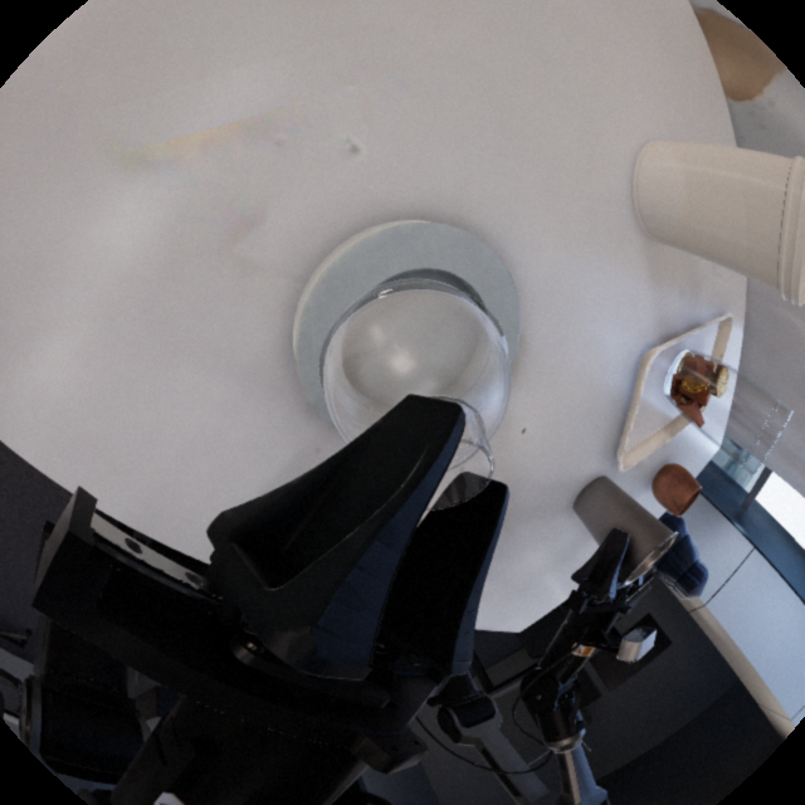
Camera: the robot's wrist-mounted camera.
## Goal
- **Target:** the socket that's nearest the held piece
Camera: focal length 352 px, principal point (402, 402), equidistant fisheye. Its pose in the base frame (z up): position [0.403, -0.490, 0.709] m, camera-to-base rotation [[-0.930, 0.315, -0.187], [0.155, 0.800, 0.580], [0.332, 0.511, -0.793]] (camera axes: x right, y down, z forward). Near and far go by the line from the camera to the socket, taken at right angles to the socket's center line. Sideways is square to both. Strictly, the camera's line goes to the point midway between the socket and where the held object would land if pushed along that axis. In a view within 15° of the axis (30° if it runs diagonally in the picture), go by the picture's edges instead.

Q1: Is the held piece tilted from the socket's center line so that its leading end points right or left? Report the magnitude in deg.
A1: Right, 16 degrees
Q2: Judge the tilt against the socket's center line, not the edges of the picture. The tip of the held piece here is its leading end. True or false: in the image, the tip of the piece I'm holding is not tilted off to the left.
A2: True
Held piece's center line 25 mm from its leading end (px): (418, 386)
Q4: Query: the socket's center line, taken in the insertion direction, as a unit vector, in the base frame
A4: [0.00, 0.00, -1.00]
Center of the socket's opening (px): (421, 347)
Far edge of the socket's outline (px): (461, 392)
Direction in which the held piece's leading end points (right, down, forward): [-0.09, -0.65, 0.76]
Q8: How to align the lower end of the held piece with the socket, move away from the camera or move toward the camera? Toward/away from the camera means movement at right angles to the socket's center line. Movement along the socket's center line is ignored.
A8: Away
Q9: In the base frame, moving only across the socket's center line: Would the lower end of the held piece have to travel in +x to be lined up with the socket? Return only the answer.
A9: No
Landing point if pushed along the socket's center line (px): (403, 345)
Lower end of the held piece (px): (412, 355)
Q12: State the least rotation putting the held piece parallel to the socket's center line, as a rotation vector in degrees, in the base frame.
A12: [5, -15, 0]
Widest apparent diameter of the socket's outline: 159 px
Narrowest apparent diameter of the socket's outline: 135 px
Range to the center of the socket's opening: 18.8 cm
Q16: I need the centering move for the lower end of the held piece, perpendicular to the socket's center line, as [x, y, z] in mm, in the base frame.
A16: [-9.5, 4.2, 0.0]
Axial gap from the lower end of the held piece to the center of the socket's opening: 1.27 cm
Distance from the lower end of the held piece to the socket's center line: 1.04 cm
